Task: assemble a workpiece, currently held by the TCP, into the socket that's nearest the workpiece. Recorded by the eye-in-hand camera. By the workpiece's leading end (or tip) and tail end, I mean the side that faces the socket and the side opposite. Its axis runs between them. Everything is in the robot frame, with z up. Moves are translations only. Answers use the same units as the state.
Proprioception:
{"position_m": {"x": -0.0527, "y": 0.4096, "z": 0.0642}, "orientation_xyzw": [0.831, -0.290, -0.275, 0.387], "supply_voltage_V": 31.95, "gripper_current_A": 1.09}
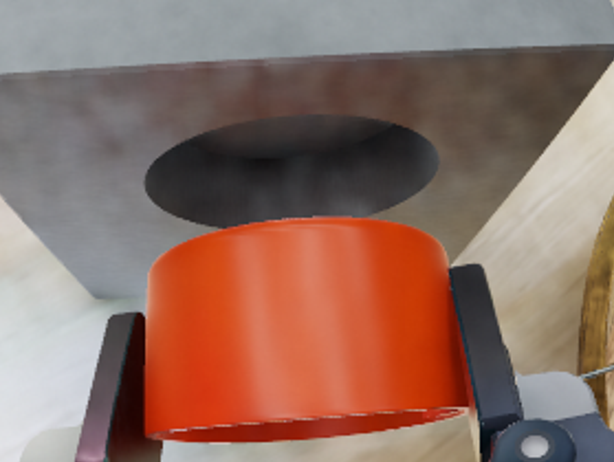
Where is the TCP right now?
{"x": -0.0527, "y": 0.4096, "z": 0.0642}
